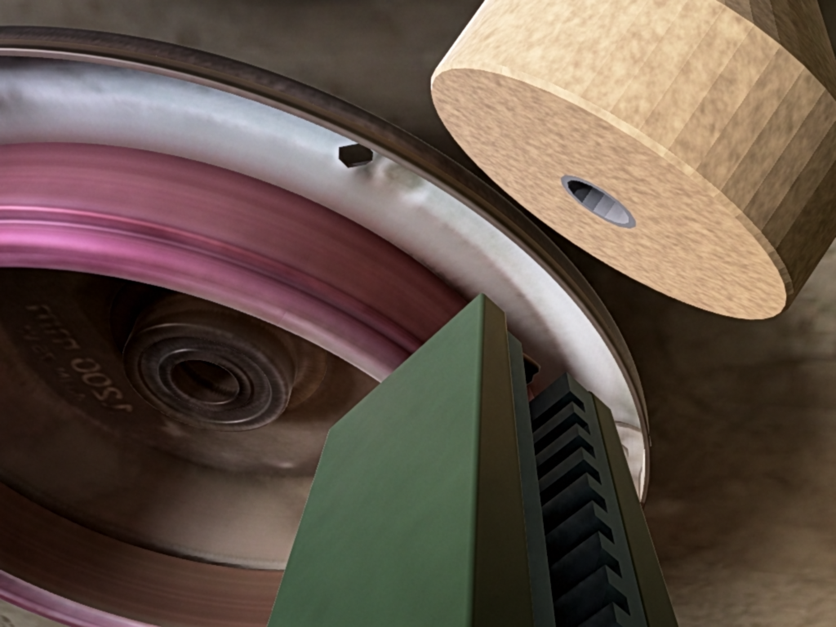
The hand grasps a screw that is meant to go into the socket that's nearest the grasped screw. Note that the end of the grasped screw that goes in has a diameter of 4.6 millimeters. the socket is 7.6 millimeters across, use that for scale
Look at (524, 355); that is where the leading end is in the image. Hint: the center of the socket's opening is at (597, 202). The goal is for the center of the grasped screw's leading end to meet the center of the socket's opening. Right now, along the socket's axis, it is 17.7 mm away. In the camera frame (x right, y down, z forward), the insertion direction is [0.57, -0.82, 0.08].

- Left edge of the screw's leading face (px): (506, 342)
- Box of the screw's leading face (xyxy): [506, 342, 542, 368]
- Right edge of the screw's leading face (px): (542, 368)
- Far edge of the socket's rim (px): (592, 210)
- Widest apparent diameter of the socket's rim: 72 px
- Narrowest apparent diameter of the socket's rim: 20 px
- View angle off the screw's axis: 86°
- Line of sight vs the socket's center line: 74°
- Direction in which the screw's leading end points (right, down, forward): [0.59, -0.81, 0.03]
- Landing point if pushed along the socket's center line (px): (616, 221)
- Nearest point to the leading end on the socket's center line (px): (504, 338)
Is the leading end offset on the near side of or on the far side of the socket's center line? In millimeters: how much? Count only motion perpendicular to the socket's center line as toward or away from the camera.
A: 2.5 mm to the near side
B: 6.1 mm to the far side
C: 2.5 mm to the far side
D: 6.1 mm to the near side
C
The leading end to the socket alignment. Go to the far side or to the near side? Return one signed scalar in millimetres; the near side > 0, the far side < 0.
2.5
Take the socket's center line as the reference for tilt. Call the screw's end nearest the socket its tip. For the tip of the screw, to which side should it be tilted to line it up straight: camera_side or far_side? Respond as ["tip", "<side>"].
["tip", "far_side"]
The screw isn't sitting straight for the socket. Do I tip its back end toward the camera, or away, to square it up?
Toward
